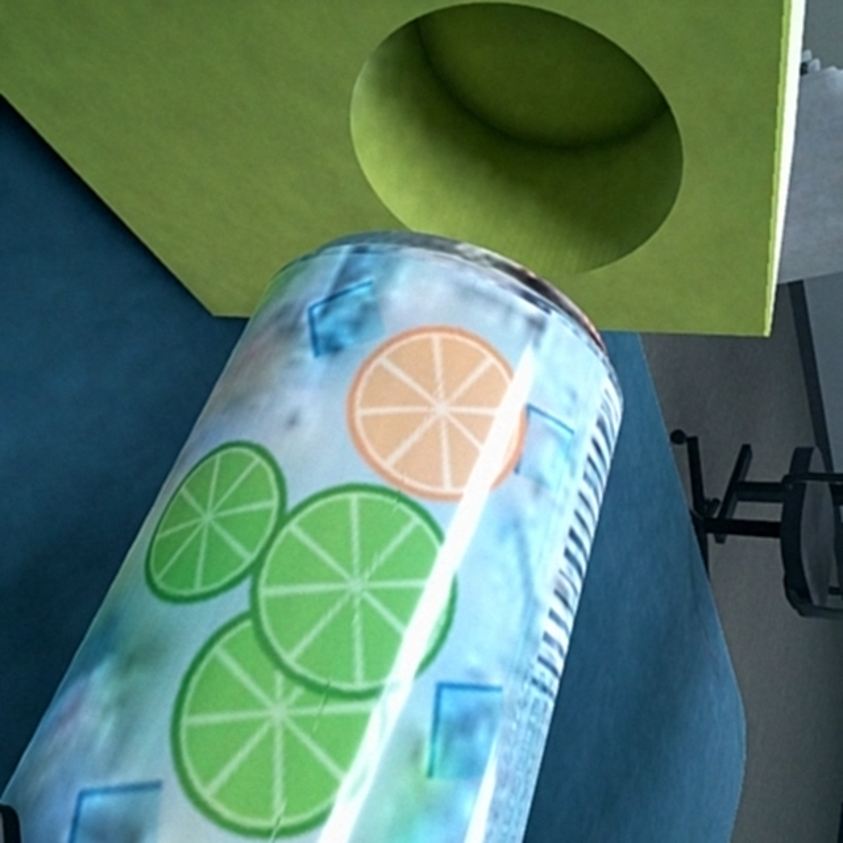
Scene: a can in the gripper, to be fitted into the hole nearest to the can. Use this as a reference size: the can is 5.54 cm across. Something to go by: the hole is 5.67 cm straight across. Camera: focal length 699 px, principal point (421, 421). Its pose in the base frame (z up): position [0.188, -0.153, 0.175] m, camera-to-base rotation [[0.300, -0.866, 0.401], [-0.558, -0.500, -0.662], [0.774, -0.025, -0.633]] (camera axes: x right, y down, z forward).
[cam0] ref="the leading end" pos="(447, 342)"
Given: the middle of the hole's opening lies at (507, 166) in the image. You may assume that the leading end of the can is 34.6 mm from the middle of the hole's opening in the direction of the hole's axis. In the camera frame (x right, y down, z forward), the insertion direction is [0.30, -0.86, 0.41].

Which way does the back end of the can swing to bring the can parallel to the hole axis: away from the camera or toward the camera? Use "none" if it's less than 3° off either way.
none
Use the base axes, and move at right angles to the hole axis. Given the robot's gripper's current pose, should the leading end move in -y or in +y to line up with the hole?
+y
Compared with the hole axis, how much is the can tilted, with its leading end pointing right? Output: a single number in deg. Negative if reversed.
1
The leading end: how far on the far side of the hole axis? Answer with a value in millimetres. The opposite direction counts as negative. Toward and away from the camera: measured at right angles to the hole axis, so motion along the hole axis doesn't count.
3.3
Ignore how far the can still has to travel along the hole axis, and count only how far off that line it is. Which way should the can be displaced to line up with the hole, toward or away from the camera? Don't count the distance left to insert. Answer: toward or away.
toward
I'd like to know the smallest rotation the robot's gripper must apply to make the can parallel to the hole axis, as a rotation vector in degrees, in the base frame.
[0, 1, 1]
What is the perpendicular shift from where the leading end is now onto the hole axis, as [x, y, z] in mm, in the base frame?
[0.0, 2.7, 2.0]
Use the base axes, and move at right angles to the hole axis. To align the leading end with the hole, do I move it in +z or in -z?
+z
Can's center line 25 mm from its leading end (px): (394, 487)
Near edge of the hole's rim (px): (560, 14)
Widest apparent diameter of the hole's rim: 341 px
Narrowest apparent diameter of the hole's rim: 263 px
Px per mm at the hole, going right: 5.9
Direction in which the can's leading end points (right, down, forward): [0.32, -0.86, 0.40]
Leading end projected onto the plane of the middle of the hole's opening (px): (505, 180)
